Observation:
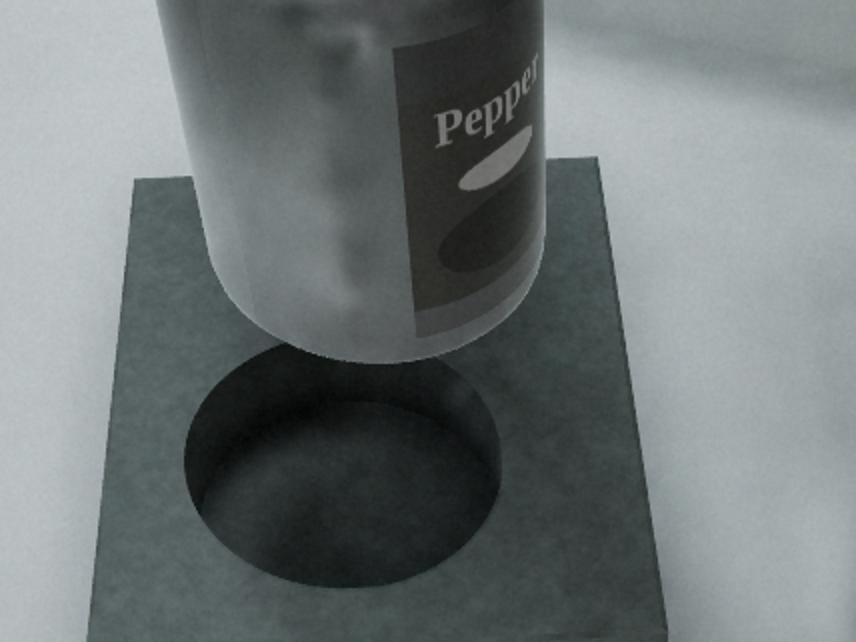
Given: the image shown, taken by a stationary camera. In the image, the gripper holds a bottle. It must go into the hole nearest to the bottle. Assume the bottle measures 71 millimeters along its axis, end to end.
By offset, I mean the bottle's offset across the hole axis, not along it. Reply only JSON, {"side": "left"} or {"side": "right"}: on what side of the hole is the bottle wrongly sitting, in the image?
{"side": "right"}
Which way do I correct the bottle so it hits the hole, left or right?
left
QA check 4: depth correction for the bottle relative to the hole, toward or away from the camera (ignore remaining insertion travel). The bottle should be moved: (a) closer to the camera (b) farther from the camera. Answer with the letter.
a
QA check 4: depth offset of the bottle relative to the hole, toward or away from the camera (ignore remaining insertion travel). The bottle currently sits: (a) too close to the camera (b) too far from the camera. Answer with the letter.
b
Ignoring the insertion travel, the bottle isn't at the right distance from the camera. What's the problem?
It's too far from the camera.
